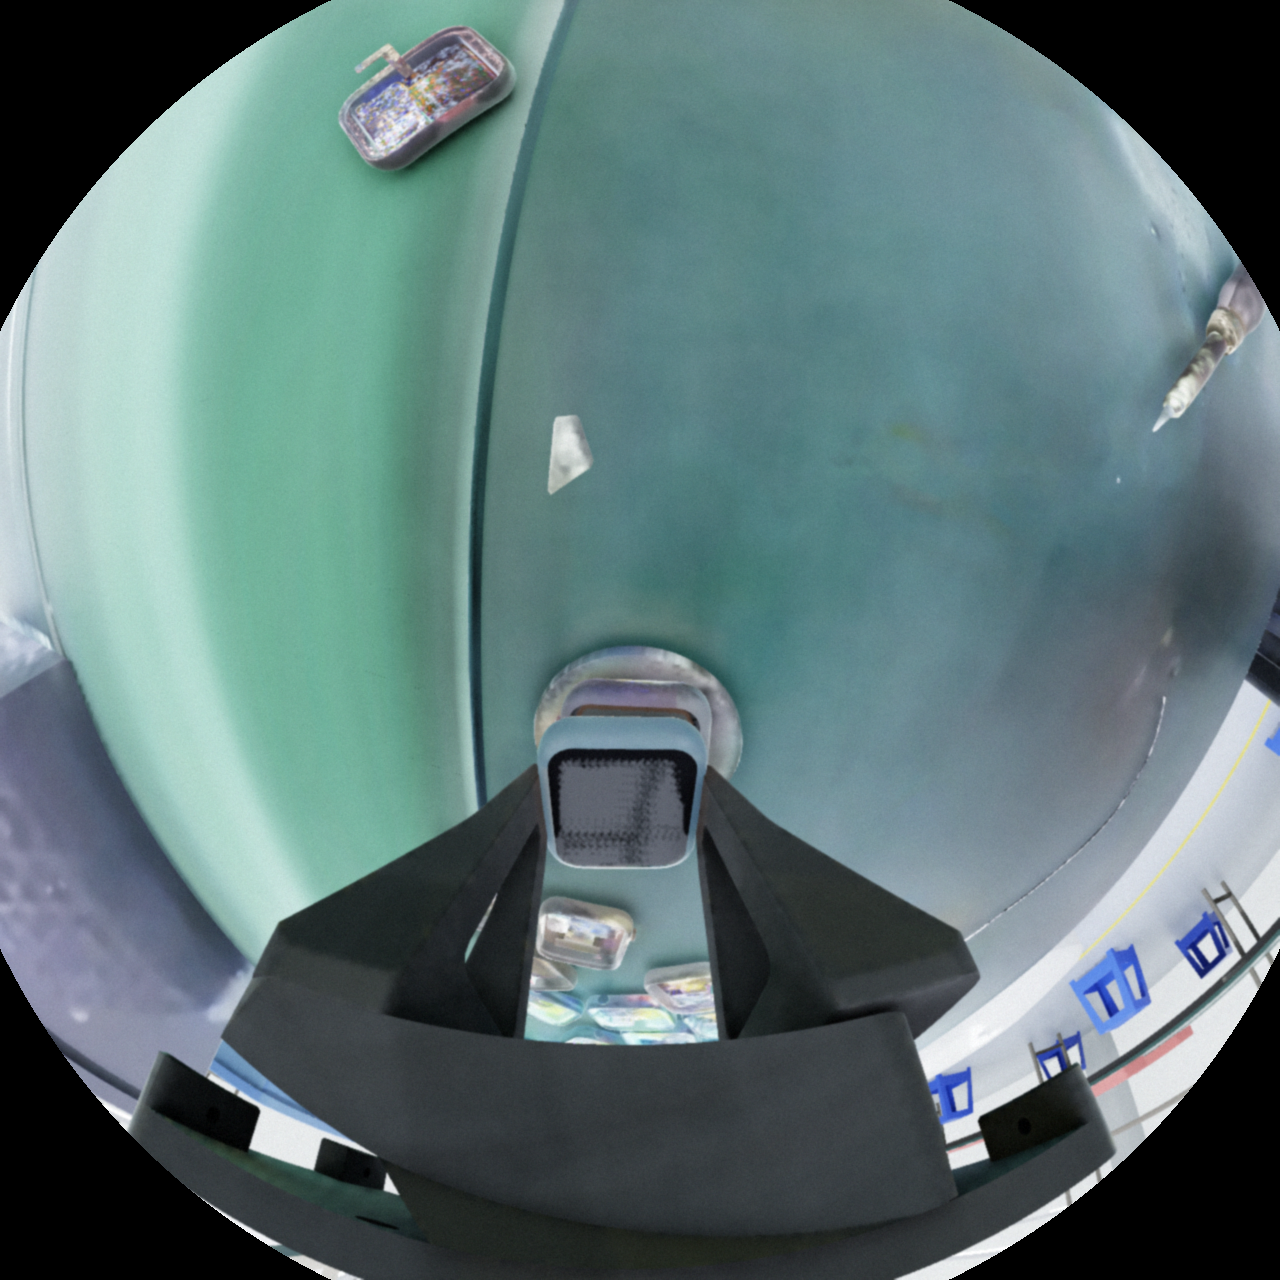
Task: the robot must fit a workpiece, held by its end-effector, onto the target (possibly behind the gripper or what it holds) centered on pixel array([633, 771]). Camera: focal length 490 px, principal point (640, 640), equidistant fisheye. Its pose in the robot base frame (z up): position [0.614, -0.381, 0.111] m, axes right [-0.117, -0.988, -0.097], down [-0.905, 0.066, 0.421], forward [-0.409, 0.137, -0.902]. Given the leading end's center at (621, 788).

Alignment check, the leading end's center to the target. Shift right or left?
Right

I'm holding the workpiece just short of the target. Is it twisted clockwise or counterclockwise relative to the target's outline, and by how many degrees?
Clockwise, 3 degrees.

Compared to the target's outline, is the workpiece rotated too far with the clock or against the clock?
with

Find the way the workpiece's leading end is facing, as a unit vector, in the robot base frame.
[0.02, 0.14, -0.99]

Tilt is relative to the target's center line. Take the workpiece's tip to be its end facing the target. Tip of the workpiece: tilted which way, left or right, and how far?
8° to the left

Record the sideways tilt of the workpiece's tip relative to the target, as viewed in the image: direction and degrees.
Left, 8°

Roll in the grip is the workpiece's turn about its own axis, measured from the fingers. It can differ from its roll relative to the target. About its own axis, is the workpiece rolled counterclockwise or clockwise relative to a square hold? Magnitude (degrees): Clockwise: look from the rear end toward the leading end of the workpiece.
Clockwise, 1°

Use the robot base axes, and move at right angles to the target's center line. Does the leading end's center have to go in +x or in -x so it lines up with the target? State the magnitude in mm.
0 mm

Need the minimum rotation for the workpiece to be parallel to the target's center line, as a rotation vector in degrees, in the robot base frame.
[-8, 1, 0]
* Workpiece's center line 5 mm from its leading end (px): (621, 803)
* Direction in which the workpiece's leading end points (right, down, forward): [-0.04, -0.42, 0.91]
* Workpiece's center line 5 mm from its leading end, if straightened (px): (618, 803)
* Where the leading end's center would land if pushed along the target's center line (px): (624, 770)
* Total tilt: 8°
